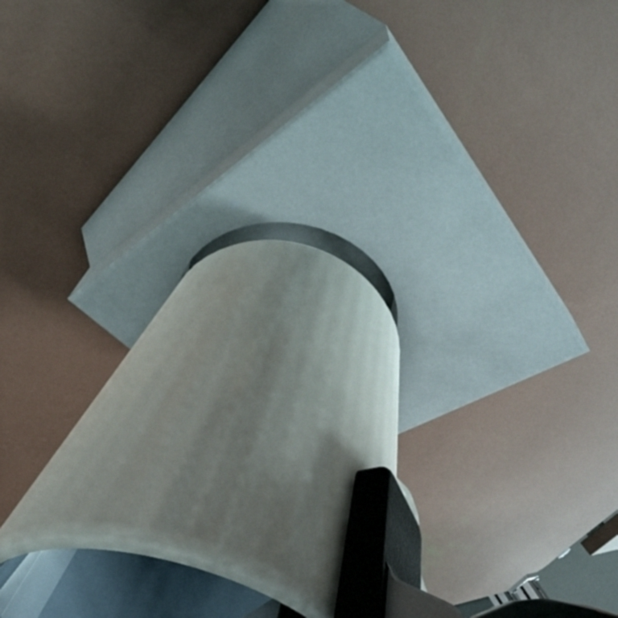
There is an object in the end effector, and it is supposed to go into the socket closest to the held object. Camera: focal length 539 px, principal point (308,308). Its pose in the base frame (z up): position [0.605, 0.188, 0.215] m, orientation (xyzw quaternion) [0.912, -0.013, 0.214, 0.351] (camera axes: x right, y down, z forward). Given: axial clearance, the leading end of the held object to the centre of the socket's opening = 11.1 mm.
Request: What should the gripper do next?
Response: Swing the object's tail end 6.0° right, pivoting on its leading end. Move the object 1 mm away from the camera. Then slide it straight in.
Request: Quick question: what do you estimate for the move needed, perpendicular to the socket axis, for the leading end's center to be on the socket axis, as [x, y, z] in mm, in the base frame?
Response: [-0.3, -1.0, -0.1]
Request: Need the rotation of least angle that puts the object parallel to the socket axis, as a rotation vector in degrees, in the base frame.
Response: [2, 6, 1]
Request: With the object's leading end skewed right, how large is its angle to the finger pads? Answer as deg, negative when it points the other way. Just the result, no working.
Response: 0.5
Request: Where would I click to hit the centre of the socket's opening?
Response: (285,321)
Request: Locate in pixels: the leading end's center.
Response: (283,338)
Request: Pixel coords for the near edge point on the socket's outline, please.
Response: (301,223)
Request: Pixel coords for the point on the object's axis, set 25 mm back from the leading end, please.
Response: (266,388)
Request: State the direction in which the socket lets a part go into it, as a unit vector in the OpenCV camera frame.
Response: [0.07, -0.60, 0.79]
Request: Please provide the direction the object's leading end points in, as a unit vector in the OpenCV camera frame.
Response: [0.17, -0.56, 0.81]
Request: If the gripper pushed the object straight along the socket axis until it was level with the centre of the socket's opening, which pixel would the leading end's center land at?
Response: (286,318)
